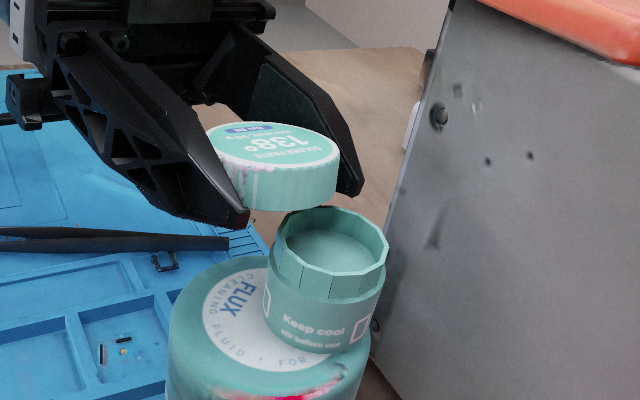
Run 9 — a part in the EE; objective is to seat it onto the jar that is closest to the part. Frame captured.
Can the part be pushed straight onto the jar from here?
No. Swing the part's top 4° to the right and 11° nearer to the camera, pivoting on its bottom. Shift the part 21.3 mm to the right and 3.0 mm nearer to the camera. Then slide it straight on.
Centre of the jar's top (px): (333, 238)
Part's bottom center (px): (267, 183)
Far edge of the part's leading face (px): (276, 160)
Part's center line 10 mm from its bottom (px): (270, 149)
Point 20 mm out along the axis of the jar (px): (347, 179)
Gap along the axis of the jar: 11.9 mm
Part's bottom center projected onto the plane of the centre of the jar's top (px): (262, 217)
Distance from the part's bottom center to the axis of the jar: 21.5 mm
